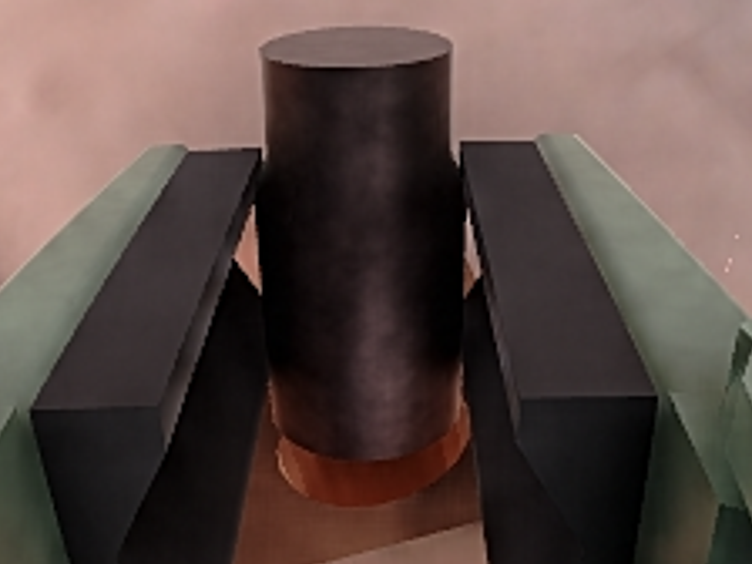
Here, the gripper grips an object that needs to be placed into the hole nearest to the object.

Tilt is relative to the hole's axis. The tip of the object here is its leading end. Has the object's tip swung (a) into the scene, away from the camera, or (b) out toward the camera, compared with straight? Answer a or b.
b
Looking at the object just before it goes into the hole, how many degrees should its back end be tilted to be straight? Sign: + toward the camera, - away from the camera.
+5.6°
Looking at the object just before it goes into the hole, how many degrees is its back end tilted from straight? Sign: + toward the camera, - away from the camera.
-5.6°
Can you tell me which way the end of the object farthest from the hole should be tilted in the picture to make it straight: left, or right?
Left
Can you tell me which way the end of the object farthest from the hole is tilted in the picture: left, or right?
Right
